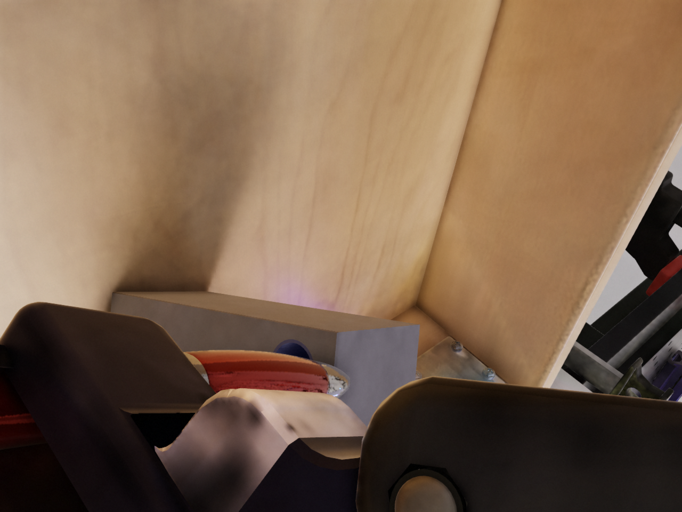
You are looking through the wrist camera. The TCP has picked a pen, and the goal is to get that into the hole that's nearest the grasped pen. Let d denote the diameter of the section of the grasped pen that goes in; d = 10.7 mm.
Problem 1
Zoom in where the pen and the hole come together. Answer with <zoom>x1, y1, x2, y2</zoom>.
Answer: <zoom>220, 232, 500, 512</zoom>
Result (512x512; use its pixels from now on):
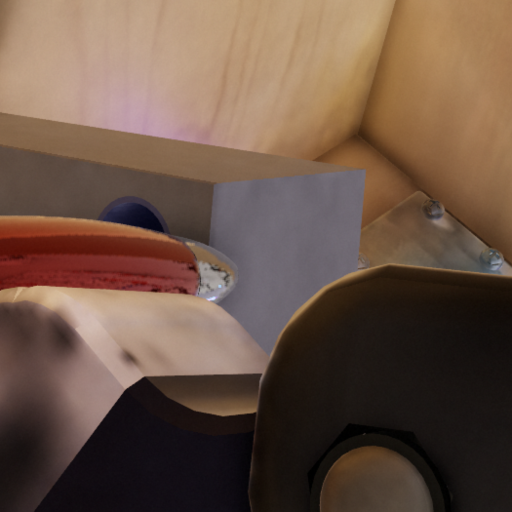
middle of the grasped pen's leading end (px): [226, 275]
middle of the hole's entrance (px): [131, 248]
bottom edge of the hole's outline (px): [138, 294]
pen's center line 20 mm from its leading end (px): [138, 280]
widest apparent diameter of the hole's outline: 93 px
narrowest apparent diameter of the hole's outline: 70 px
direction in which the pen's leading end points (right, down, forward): [0.49, 0.14, 0.86]
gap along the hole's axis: 2.0 mm
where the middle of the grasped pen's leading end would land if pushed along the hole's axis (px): [235, 273]
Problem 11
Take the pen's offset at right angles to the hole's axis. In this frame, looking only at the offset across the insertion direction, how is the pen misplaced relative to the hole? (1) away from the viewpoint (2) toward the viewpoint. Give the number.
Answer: 2
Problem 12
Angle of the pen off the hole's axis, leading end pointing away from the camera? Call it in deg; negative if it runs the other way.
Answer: 7.3
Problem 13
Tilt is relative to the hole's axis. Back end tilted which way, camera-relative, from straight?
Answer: Toward the camera.
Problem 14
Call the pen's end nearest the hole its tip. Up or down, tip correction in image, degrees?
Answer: Up 4.0°
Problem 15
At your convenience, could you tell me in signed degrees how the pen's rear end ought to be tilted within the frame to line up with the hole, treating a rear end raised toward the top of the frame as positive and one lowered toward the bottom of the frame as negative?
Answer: -4.0°
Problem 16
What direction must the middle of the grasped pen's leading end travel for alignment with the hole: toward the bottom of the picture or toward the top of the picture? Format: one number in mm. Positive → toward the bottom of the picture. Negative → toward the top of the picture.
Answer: -5.4
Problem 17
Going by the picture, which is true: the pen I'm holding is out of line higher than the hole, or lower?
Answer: lower
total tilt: 8.3 deg
